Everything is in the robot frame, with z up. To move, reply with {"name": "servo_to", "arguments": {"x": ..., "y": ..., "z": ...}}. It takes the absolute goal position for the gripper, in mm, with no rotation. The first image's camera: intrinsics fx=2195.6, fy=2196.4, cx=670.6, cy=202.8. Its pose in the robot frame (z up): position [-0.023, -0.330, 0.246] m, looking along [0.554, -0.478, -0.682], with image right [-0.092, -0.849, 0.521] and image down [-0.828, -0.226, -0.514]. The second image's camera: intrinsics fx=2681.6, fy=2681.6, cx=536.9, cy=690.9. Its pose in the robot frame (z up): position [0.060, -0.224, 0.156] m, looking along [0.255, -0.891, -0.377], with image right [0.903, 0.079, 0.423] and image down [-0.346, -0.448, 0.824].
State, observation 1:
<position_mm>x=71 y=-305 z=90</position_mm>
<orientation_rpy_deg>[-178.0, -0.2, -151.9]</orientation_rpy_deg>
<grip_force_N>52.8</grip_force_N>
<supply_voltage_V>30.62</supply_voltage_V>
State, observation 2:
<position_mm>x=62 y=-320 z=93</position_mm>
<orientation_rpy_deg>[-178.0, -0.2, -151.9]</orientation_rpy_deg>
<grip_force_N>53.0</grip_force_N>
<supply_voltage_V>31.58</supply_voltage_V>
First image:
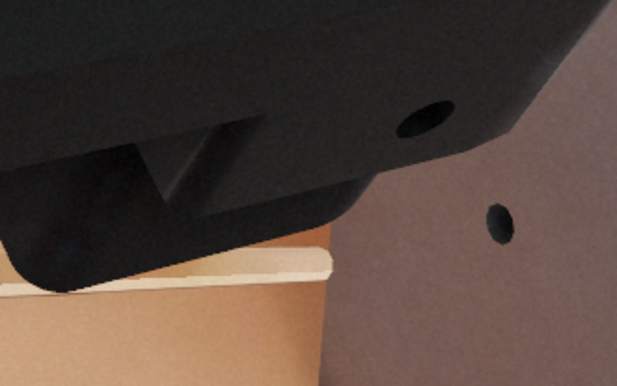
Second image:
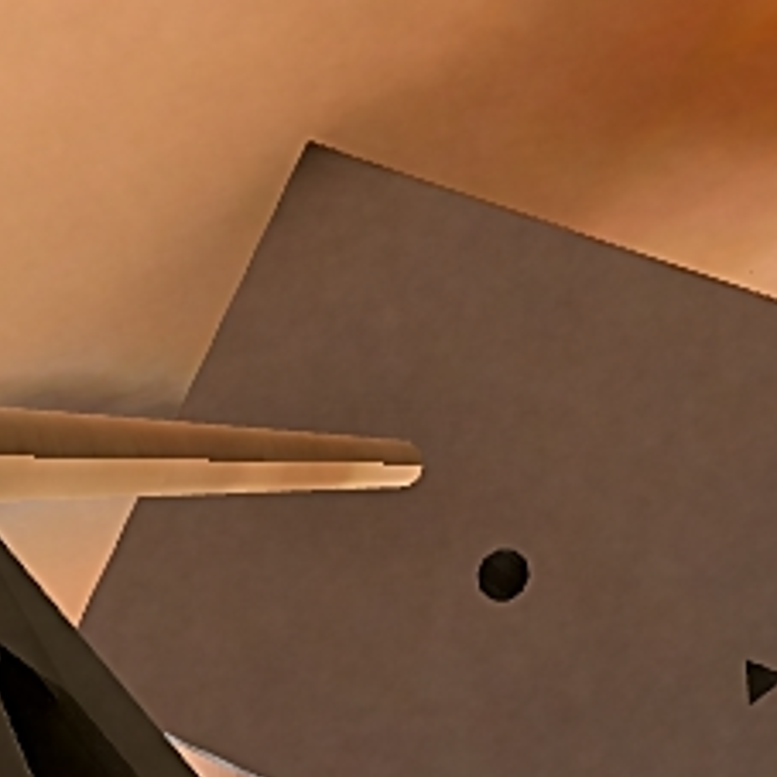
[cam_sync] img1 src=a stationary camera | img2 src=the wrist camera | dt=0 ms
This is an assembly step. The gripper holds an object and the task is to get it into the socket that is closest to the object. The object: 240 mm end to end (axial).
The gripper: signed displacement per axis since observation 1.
x=-9 y=-15 z=3

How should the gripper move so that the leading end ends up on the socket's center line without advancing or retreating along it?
{"name": "servo_to", "arguments": {"x": 60, "y": -321, "z": 95}}

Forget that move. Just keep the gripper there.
{"name": "servo_to", "arguments": {"x": 62, "y": -320, "z": 93}}
